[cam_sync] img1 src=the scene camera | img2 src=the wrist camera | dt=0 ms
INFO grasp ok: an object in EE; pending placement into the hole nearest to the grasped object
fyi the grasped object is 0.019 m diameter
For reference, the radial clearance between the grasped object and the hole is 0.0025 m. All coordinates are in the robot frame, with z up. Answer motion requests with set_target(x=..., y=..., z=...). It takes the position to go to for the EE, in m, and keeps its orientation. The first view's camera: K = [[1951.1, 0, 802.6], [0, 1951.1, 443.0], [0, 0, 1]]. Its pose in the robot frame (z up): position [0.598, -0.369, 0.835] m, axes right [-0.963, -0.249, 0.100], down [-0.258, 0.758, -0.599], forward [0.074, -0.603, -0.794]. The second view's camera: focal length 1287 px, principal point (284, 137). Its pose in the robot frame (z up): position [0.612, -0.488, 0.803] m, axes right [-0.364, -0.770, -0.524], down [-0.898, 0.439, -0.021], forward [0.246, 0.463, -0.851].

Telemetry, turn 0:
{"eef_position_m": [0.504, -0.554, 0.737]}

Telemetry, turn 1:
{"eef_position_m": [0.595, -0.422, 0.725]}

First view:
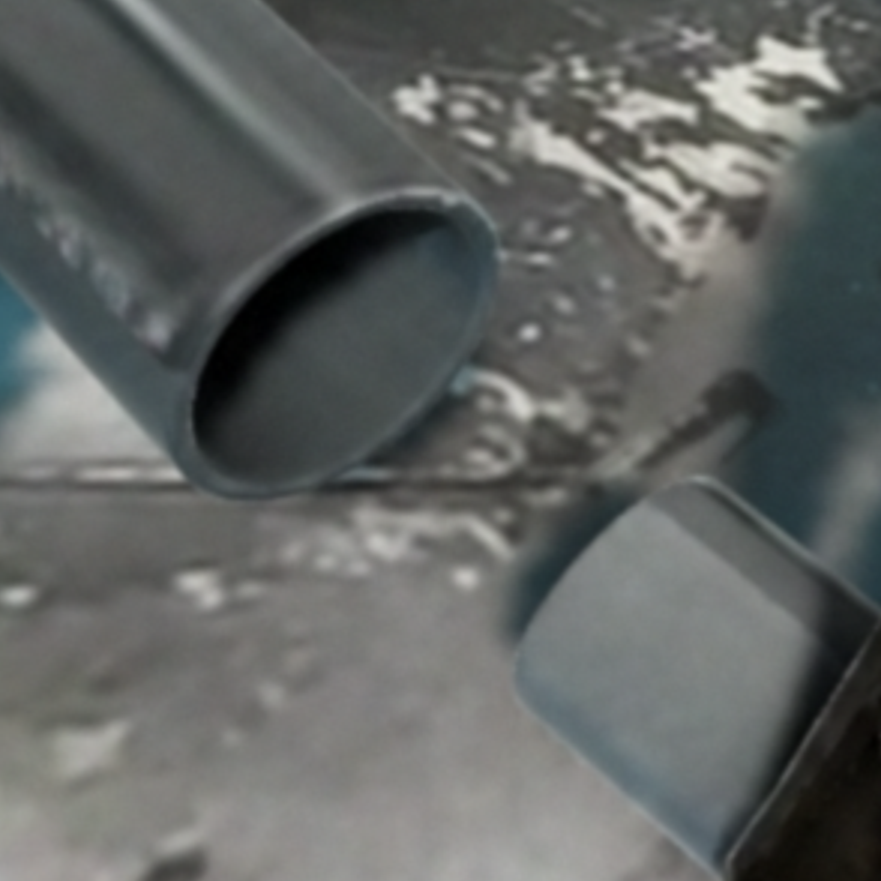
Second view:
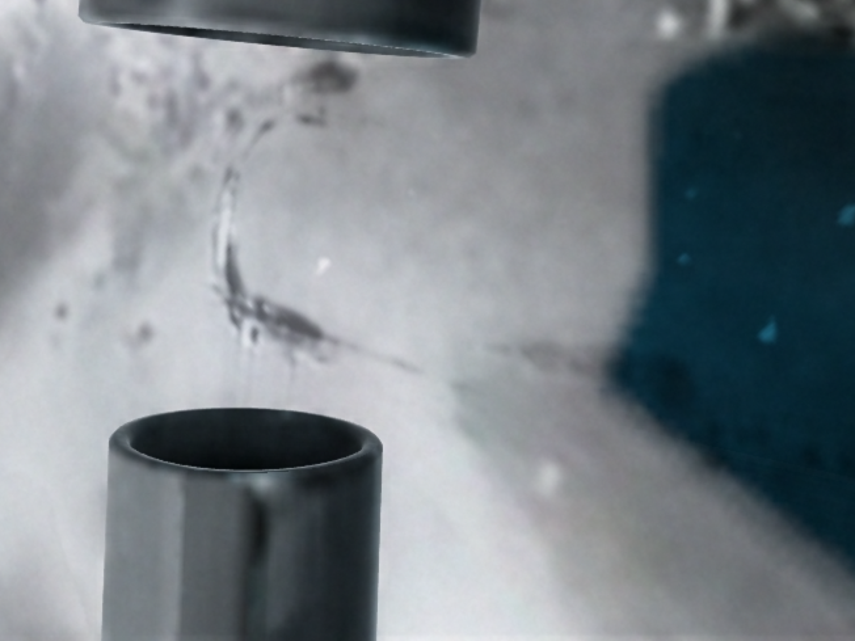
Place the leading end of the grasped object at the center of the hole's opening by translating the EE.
set_target(x=0.619, y=-0.435, z=0.724)
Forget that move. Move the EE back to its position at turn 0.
set_target(x=0.504, y=-0.554, z=0.737)
